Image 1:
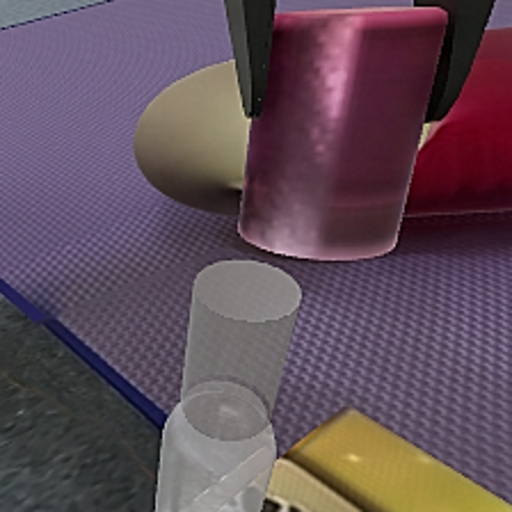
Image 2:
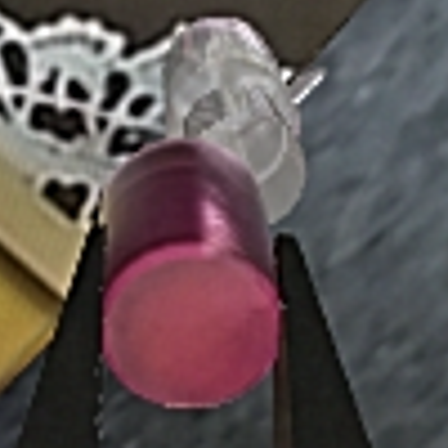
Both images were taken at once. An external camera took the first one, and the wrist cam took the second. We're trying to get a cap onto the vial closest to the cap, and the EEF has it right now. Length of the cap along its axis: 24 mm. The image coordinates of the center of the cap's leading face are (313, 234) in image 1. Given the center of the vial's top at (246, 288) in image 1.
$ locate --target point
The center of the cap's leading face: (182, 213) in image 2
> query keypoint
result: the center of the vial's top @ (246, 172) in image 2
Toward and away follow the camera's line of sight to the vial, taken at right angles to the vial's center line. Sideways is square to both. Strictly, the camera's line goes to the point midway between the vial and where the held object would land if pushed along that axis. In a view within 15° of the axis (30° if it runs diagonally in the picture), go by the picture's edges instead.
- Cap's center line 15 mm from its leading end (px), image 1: (336, 99)
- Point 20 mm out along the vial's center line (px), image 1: (275, 131)
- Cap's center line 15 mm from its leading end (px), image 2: (188, 284)
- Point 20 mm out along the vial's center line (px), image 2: (260, 214)
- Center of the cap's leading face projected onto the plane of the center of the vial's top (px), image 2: (181, 200)
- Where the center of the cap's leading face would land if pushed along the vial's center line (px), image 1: (302, 277)
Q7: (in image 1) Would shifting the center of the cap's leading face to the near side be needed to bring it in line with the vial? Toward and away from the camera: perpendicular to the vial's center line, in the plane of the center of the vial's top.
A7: Yes
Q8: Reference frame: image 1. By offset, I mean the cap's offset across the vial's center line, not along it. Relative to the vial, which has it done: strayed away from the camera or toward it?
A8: away
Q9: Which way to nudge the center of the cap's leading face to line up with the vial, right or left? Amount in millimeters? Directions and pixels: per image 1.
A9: 6 mm left
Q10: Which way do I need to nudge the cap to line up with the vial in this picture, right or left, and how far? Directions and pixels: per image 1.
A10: Left, 6 mm
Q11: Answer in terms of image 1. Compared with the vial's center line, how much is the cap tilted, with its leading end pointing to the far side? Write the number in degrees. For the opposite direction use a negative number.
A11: -13
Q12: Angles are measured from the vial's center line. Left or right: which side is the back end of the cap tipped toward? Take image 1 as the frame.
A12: Left
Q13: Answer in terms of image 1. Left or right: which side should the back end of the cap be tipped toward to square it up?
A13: Right
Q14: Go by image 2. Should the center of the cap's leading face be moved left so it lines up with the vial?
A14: No
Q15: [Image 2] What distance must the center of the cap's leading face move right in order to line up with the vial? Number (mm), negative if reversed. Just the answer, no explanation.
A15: 7
